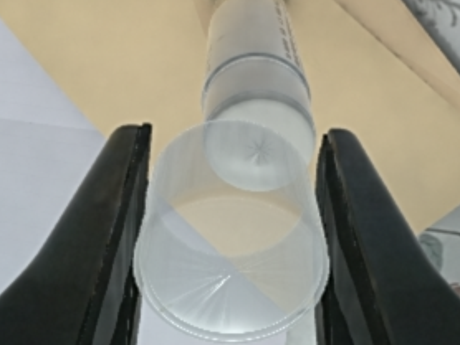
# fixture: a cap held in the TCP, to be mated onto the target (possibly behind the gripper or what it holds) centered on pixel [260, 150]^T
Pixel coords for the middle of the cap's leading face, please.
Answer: (230, 191)
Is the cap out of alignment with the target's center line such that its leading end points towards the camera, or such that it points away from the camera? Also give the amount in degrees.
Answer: 6 degrees away
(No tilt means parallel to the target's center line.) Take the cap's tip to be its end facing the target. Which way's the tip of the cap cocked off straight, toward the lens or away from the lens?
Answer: Away
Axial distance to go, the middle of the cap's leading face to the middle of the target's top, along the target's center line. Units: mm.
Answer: 27 mm
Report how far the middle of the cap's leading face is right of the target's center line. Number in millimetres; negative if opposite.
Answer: -6
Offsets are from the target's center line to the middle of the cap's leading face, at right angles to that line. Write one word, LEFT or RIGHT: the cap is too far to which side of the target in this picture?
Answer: LEFT
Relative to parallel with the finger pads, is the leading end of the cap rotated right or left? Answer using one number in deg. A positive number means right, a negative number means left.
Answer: 0
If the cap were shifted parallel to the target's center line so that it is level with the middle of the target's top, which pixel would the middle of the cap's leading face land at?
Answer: (230, 120)
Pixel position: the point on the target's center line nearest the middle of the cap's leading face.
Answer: (266, 225)
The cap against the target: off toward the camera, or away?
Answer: toward the camera
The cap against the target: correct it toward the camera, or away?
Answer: away
